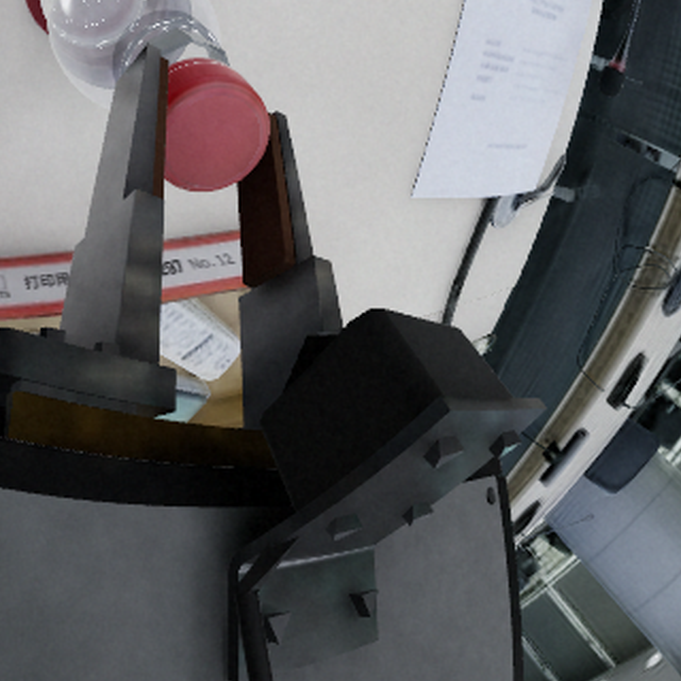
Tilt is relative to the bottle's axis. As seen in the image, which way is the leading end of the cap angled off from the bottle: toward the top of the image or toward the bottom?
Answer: top

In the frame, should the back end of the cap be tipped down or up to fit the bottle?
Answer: up

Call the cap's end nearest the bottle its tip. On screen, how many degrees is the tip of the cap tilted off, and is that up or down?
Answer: 3°, up

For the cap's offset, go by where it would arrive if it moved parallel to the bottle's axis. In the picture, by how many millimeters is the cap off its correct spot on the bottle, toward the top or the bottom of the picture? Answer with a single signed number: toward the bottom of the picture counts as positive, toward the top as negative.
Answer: +6.6 mm
